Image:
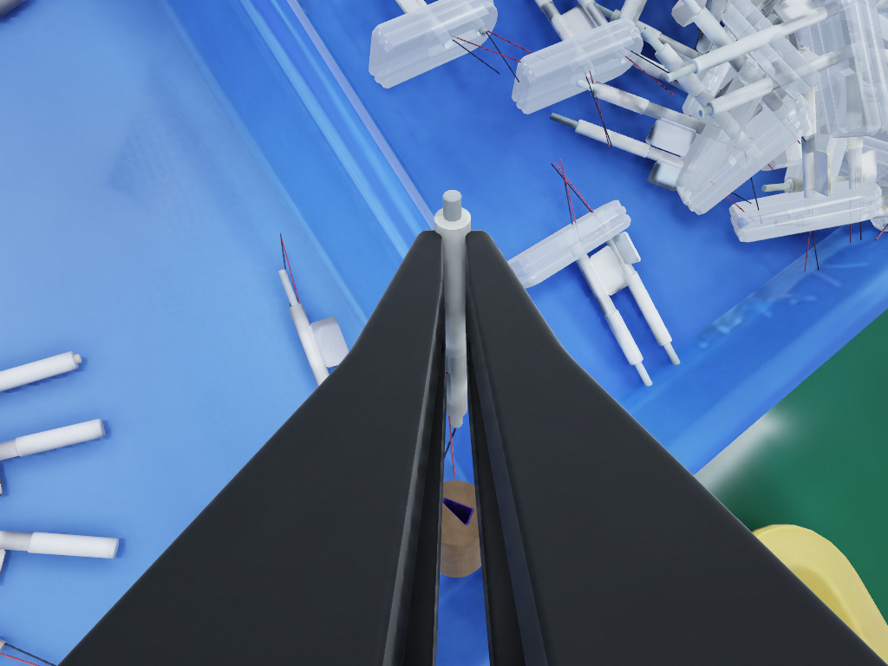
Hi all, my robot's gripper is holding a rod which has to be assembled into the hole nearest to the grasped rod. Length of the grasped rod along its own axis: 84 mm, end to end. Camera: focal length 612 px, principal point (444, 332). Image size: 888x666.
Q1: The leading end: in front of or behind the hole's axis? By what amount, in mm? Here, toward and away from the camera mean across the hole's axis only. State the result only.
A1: 8.3 mm behind
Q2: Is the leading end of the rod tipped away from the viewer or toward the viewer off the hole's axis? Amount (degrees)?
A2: 0.9° away
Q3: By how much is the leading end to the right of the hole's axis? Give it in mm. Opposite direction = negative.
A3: -1.6
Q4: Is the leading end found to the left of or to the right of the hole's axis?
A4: Left
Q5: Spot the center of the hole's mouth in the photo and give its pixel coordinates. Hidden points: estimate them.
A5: (455, 511)
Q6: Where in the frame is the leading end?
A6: (446, 473)
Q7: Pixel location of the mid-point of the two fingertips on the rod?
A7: (454, 261)
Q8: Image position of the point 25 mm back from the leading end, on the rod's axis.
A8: (444, 417)
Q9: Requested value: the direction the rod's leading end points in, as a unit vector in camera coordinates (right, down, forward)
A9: [0.03, 0.64, 0.77]
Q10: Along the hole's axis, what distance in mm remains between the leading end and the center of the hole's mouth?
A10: 2.8 mm
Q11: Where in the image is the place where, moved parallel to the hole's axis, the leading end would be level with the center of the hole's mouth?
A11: (447, 478)
